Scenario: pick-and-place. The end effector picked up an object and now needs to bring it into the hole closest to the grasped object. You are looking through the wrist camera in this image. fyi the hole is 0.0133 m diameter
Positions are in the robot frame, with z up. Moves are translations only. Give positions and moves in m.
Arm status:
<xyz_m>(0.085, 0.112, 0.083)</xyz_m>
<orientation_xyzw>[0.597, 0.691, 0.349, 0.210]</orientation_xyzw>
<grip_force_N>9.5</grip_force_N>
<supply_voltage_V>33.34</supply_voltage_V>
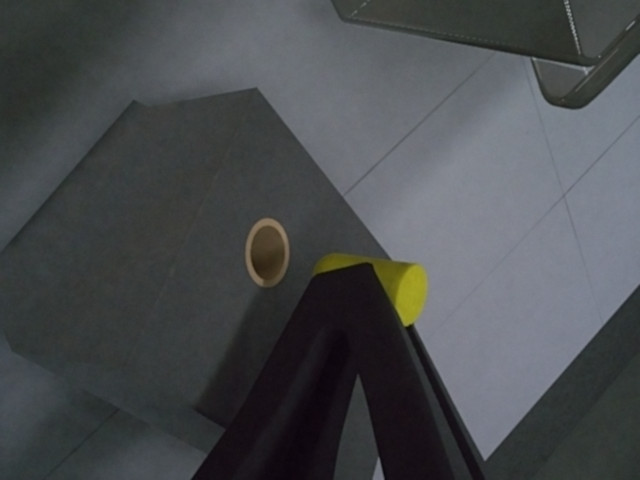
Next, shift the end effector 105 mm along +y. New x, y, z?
(0.085, 0.217, 0.083)
